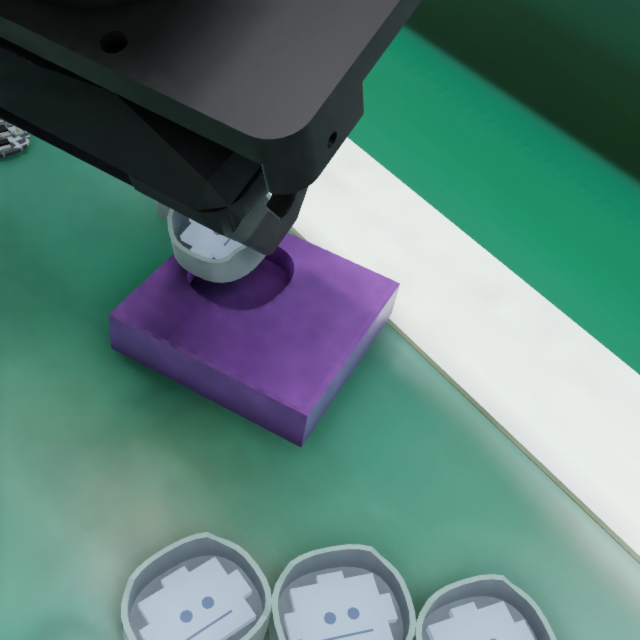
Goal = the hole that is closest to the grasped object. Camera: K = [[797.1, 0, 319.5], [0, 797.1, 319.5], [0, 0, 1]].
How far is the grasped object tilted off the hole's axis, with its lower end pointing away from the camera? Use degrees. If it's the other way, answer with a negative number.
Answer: 12

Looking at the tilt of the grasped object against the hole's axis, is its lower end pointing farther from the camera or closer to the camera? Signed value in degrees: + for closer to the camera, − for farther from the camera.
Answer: -12

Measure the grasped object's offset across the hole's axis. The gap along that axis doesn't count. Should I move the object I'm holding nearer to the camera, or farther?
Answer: I should move it nearer.

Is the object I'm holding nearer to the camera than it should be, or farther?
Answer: It's farther than it should be.

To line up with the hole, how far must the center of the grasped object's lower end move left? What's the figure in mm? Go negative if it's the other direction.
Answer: -5

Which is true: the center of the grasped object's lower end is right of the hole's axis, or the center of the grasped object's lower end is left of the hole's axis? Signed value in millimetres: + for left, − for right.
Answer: 5

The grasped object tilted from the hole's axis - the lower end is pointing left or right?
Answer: Right

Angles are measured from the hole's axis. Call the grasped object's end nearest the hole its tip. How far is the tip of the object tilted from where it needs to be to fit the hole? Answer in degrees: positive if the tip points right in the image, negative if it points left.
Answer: +7°
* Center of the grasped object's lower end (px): [225, 239]
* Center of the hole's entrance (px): [241, 270]
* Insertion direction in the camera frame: [-0.13, 0.68, 0.72]
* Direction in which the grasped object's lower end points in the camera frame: [-0.01, 0.53, 0.85]
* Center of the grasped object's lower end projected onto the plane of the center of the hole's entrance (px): [224, 255]
